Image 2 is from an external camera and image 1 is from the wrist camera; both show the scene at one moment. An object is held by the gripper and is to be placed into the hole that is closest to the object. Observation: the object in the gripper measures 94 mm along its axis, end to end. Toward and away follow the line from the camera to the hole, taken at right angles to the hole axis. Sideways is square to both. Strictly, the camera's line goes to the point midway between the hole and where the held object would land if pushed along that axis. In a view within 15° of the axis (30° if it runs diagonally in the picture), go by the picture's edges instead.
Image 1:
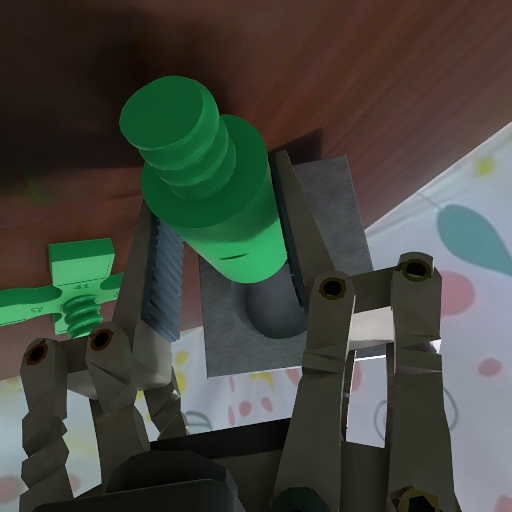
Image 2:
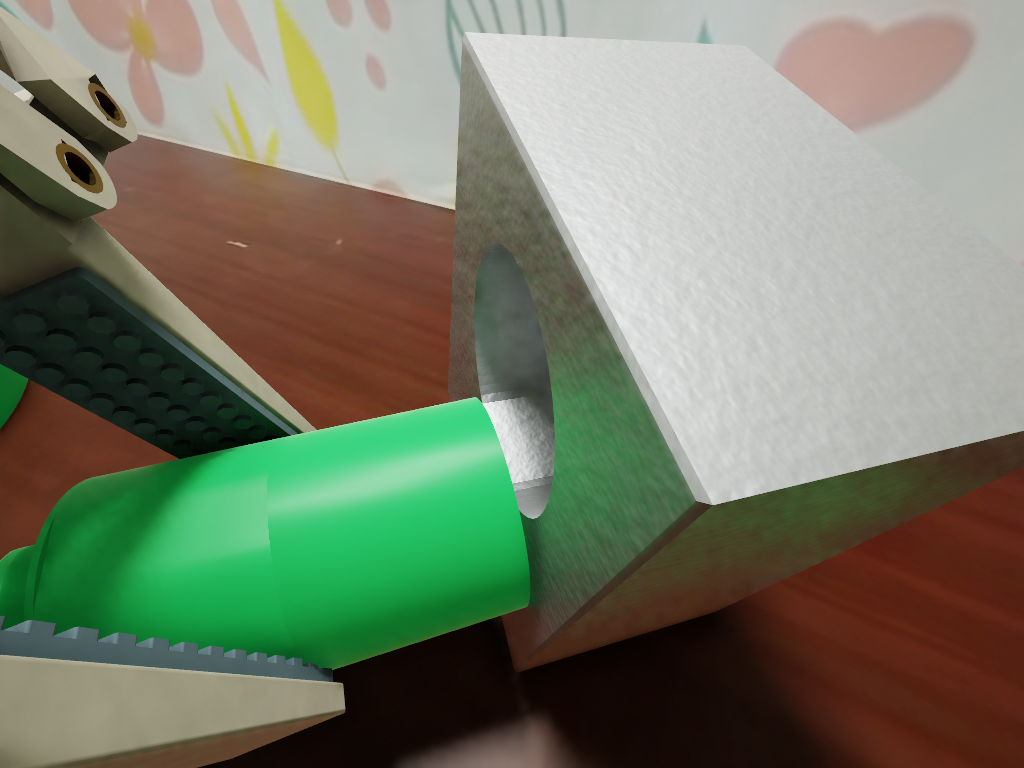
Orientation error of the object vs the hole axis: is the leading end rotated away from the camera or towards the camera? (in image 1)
Towards
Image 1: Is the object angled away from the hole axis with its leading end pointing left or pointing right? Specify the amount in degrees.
1 degree right
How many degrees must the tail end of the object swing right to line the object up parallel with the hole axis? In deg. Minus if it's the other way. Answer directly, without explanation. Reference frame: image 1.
1
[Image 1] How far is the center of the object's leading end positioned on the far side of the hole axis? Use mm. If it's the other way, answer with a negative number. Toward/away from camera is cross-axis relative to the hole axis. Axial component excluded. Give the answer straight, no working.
27
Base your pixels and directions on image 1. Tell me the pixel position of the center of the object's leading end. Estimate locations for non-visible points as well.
(249, 242)
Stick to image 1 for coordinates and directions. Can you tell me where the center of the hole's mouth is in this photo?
(278, 288)
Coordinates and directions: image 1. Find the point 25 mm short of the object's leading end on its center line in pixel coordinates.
(236, 222)
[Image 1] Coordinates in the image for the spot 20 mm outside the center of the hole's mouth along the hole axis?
(273, 279)
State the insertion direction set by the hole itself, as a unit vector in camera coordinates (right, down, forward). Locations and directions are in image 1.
[0.17, 0.28, 0.95]
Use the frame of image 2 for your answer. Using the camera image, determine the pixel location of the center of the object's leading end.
(495, 498)
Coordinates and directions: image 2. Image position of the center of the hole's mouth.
(505, 382)
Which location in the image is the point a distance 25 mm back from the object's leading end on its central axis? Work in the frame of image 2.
(369, 531)
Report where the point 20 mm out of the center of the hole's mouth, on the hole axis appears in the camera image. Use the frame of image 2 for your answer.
(388, 399)
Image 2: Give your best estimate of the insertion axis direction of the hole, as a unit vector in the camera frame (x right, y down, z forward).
[0.96, -0.14, 0.26]
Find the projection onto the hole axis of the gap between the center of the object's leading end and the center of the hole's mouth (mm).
2
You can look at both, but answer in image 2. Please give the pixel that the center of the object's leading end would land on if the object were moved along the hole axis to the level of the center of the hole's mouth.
(504, 496)
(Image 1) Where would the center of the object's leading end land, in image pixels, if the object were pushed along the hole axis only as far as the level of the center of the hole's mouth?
(250, 243)
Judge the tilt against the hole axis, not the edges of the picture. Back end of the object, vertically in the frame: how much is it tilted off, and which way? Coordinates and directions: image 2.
3°, down
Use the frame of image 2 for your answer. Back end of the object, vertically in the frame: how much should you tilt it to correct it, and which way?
3°, up
